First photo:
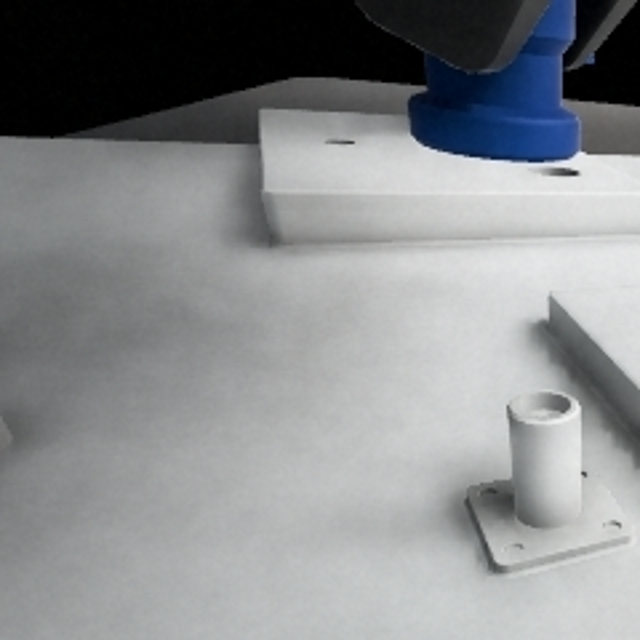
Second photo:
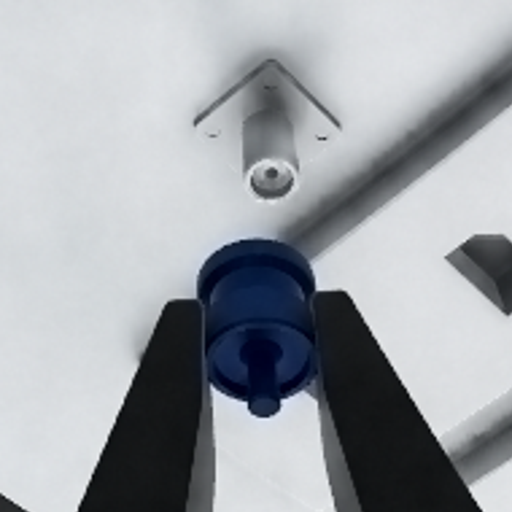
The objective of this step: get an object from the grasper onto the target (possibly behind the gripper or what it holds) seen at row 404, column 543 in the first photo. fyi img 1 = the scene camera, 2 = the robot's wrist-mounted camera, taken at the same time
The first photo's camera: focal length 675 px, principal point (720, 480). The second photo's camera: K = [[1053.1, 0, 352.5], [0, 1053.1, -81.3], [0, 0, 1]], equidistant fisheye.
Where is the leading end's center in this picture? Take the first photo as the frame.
(498, 146)
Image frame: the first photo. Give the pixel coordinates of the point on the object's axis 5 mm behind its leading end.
(495, 83)
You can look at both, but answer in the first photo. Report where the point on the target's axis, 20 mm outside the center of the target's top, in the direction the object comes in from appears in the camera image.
(536, 227)
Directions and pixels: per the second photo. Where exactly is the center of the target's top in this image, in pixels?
(272, 181)
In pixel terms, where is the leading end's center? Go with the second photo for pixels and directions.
(255, 283)
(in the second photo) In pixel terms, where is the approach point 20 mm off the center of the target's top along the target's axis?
(279, 259)
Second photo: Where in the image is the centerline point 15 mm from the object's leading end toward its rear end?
(261, 364)
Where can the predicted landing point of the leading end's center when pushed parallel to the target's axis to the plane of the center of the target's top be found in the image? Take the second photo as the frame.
(249, 170)
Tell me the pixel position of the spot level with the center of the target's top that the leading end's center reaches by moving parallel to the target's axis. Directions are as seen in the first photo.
(516, 413)
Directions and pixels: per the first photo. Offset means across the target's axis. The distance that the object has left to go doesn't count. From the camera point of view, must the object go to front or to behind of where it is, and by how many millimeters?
To behind, 2 mm
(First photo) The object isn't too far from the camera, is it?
No, it isn't.
